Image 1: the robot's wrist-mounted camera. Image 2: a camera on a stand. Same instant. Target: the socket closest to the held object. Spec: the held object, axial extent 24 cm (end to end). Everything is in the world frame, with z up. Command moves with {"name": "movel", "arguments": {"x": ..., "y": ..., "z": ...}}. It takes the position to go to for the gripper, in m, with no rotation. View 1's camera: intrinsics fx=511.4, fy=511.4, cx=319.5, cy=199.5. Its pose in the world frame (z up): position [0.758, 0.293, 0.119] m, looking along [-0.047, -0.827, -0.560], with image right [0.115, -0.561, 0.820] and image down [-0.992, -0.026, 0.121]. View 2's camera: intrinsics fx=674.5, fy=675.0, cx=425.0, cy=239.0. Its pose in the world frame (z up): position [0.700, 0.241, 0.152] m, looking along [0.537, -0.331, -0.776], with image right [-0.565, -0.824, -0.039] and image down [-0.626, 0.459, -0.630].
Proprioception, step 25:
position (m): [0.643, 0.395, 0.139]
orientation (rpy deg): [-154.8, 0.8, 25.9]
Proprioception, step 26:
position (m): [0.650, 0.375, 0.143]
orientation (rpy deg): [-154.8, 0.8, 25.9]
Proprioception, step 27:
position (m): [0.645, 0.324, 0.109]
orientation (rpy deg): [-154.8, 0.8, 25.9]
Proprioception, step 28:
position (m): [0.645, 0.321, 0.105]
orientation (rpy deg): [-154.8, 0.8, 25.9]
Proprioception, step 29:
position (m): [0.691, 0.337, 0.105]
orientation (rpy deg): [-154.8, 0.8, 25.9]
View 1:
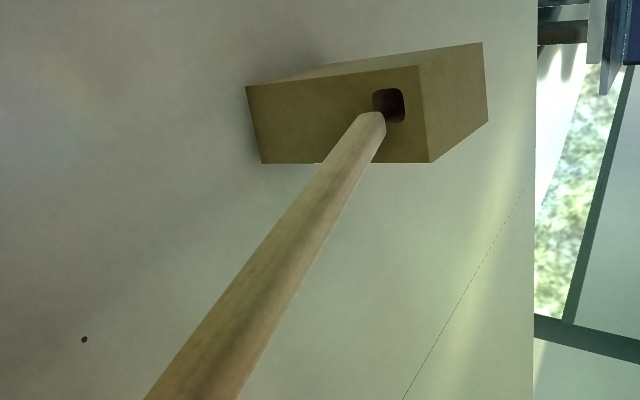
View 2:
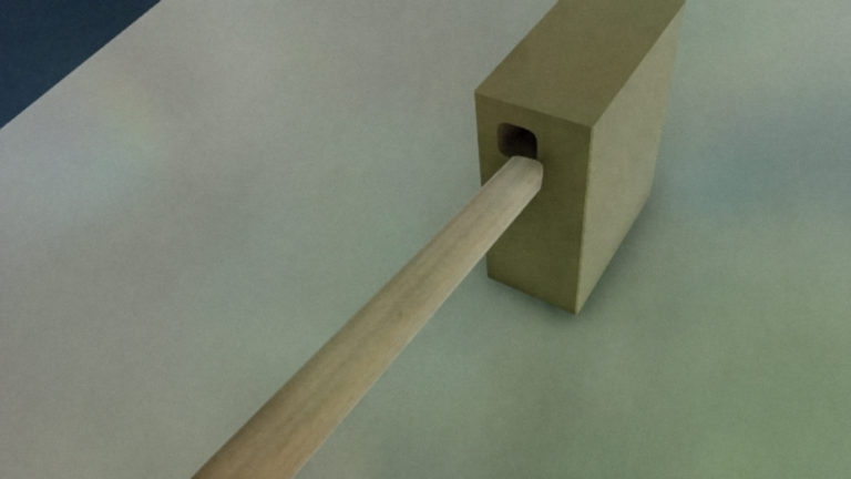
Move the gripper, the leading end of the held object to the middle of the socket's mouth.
{"name": "movel", "arguments": {"x": 0.696, "y": 0.335, "z": 0.108}}

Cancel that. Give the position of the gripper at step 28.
[0.645, 0.321, 0.105]
